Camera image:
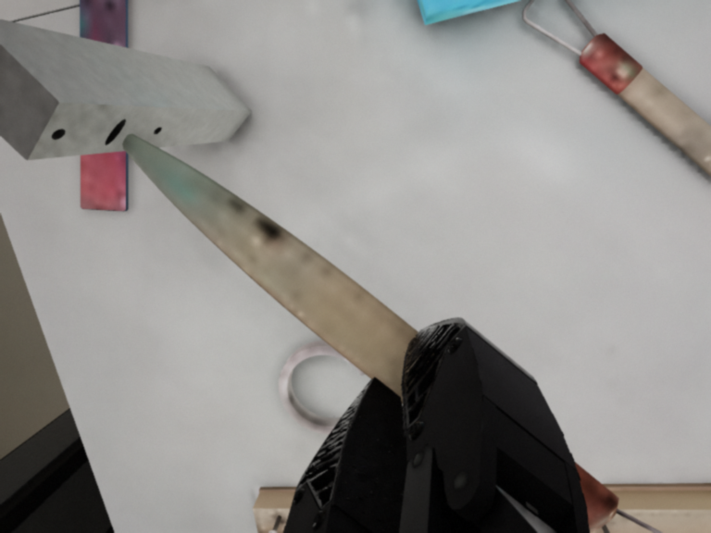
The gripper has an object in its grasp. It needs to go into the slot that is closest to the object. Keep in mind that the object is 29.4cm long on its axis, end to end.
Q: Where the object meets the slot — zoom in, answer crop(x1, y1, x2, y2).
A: crop(60, 60, 220, 220)
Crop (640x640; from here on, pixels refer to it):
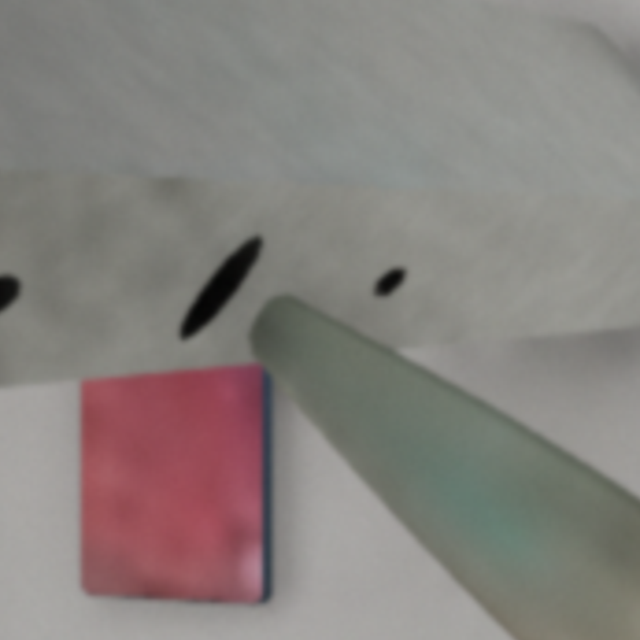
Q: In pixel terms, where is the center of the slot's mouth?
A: x=220, y=288
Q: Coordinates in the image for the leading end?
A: x=261, y=317
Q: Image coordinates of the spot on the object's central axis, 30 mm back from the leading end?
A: x=525, y=531
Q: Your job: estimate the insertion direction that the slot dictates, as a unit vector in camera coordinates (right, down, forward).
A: [-0.69, -0.71, -0.10]
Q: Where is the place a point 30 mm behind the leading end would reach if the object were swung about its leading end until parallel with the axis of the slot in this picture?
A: x=501, y=556
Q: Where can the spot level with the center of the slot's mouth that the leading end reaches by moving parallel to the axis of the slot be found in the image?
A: x=217, y=274
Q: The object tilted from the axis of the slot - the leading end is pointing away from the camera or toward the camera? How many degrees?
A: Away, 1°
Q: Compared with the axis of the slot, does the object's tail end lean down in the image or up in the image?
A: Up
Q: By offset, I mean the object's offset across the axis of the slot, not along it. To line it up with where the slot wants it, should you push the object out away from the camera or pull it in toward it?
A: Push out
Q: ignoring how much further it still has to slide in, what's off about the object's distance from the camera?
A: it's too close
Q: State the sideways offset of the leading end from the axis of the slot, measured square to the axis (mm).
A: 2.4 mm
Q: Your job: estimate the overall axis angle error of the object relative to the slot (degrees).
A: 6°
